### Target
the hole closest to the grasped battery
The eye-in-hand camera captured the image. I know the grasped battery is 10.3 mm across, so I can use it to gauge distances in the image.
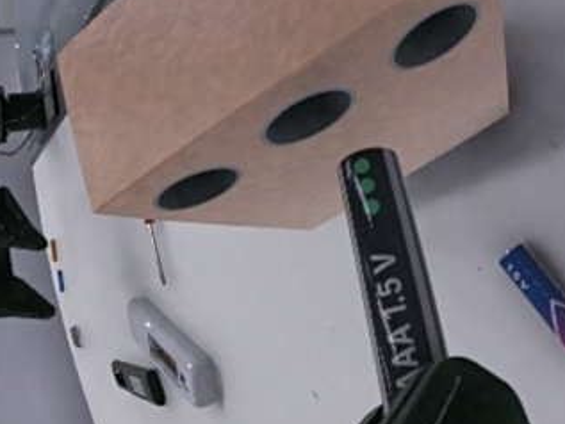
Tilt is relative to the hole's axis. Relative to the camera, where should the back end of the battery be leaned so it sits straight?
Away from the camera
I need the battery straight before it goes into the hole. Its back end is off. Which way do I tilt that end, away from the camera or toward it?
Away from the camera.
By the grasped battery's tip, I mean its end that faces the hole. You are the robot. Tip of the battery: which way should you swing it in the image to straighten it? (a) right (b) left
b
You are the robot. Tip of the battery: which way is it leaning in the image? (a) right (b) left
a
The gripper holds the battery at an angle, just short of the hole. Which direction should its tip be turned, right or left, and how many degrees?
Left, 13 degrees
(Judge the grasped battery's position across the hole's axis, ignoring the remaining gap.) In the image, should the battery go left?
Yes
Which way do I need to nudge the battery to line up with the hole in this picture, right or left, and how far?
Left, 5.3 mm
